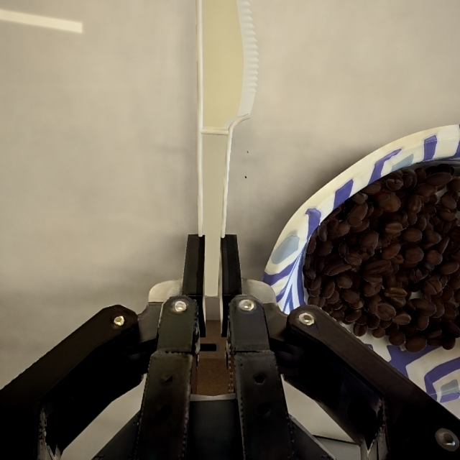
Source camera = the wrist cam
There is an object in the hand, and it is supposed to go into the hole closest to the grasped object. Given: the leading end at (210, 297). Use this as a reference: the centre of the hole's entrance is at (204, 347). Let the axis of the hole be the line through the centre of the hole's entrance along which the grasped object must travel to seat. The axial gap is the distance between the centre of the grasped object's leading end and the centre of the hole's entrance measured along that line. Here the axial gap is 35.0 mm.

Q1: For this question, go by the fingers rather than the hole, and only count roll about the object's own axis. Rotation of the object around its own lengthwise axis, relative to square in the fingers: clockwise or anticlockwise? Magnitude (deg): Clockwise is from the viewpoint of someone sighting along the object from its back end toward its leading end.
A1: 6 deg clockwise

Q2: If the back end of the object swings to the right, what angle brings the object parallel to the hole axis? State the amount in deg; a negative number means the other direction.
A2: 1

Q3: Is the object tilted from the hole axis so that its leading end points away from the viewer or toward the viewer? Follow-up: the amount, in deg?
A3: 8 deg away

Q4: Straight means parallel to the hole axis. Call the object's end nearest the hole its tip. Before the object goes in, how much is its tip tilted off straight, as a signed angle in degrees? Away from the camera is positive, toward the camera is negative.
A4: +8°

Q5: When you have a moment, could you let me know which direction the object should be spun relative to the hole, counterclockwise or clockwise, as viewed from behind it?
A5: Counterclockwise

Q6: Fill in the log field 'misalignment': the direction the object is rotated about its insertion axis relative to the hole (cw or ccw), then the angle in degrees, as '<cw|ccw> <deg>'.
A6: cw 6

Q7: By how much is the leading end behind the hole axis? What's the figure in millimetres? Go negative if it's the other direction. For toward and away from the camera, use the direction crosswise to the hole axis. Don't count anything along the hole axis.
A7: -3.8
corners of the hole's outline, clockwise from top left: (192, 343), (216, 343), (216, 351), (192, 351)
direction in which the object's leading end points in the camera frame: [-0.04, 0.79, 0.61]
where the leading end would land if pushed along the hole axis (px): (207, 353)
